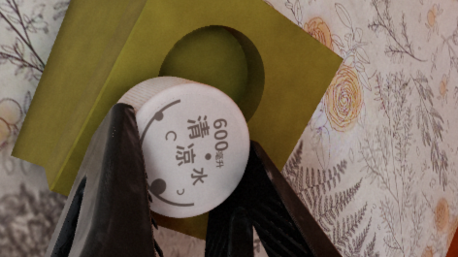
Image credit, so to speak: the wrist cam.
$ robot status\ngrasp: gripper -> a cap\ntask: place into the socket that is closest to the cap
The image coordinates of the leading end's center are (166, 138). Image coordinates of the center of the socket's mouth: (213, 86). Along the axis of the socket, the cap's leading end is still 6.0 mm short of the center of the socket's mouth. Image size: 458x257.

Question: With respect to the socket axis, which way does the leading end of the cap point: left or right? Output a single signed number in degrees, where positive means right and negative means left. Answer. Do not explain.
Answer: -1

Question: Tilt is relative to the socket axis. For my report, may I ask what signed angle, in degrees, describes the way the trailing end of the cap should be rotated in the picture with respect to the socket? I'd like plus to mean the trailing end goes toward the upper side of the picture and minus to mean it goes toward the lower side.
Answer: -8°

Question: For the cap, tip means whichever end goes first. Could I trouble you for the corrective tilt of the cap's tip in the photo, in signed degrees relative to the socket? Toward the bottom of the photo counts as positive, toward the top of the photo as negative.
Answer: -8°
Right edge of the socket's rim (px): (264, 80)
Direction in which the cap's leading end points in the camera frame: [-0.41, -0.15, 0.90]

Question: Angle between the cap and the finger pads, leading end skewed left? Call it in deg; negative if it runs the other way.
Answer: 0
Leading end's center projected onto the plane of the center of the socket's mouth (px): (158, 131)
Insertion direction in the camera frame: [-0.40, -0.28, 0.87]

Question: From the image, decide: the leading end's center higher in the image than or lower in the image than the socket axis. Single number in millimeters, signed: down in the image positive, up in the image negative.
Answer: 10

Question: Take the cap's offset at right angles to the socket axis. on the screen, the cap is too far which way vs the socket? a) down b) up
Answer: a
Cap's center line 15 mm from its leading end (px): (191, 152)
